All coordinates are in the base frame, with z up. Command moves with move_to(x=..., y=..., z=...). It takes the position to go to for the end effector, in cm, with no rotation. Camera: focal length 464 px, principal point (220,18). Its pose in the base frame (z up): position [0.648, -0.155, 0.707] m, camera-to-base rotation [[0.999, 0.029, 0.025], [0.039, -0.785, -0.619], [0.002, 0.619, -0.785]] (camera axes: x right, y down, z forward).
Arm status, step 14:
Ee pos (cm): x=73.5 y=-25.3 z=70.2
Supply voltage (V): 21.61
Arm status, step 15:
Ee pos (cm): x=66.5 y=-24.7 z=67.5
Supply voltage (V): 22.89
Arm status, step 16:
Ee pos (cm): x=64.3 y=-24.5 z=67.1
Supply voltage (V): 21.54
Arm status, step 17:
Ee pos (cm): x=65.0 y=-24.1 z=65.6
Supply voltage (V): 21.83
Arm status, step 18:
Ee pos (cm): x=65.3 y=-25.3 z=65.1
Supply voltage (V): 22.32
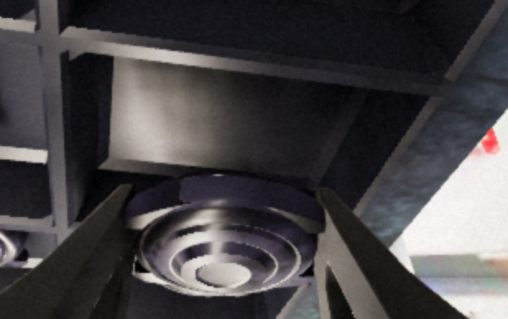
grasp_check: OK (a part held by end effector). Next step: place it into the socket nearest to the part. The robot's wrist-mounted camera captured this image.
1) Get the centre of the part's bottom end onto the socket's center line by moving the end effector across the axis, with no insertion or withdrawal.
move_to(x=65.3, y=-24.1, z=65.1)
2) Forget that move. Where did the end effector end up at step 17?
x=65.0 y=-24.1 z=65.6
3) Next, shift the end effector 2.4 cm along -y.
move_to(x=65.3, y=-27.7, z=65.1)
